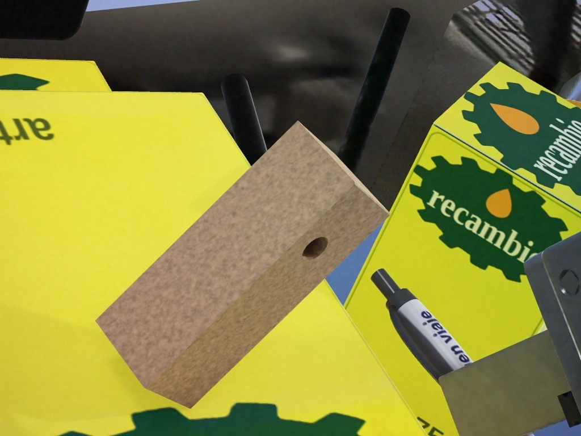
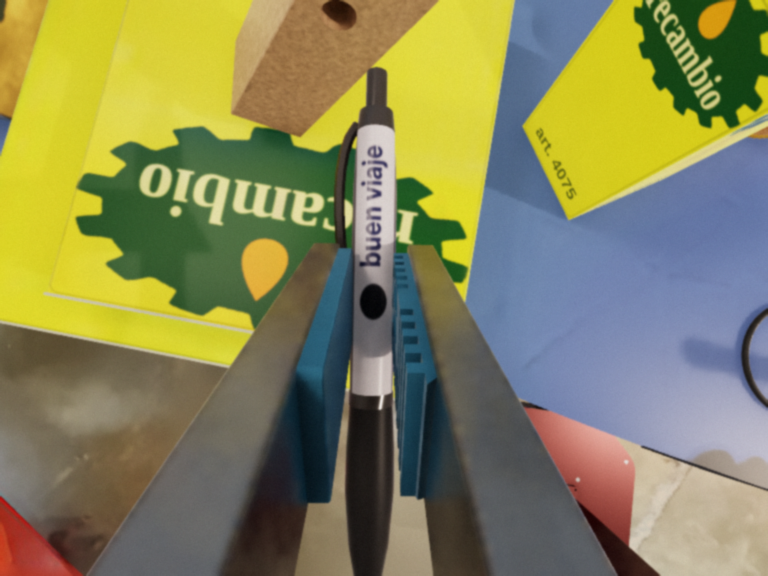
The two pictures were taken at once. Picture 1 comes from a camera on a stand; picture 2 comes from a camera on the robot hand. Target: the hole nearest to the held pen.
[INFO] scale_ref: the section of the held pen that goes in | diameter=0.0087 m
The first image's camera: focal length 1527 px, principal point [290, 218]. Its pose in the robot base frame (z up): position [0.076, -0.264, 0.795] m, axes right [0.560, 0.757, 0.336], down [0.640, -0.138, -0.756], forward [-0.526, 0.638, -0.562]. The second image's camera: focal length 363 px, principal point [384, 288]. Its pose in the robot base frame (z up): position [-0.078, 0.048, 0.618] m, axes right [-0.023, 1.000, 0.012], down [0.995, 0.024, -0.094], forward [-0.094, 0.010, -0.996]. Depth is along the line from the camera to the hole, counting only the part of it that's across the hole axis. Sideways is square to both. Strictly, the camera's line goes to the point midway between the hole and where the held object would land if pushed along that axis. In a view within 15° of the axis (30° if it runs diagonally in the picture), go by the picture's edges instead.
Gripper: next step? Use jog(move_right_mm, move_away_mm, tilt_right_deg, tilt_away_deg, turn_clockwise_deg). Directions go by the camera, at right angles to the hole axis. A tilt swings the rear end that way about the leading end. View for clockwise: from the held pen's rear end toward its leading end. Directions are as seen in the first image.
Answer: jog(-8.9, -6.0, 2, -2, 0)
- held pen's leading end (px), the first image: [377, 274]
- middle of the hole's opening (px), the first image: [315, 248]
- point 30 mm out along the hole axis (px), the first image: [373, 315]
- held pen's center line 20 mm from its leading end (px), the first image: [416, 322]
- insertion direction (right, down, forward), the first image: [-0.56, -0.64, 0.53]
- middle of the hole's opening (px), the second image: [338, 16]
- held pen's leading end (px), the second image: [377, 73]
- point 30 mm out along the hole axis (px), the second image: [334, 127]
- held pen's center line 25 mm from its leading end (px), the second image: [375, 174]
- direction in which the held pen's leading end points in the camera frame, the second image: [0.02, -1.00, 0.04]
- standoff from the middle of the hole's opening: 17.5 mm
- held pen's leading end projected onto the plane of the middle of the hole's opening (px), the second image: [378, 7]
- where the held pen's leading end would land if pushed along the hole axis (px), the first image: [343, 236]
